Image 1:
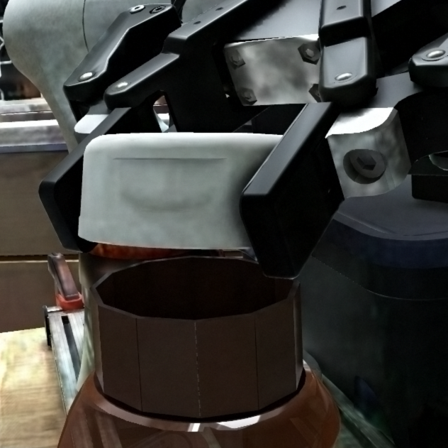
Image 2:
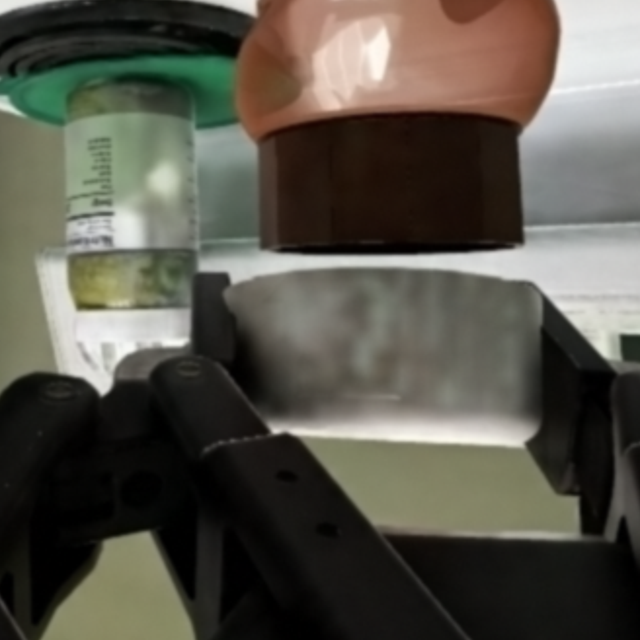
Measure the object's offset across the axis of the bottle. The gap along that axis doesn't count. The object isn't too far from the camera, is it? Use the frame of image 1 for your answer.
Yes, it is.

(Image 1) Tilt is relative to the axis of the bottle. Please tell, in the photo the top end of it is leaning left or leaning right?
right

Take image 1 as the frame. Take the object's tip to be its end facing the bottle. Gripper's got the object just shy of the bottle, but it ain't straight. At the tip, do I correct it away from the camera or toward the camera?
Away
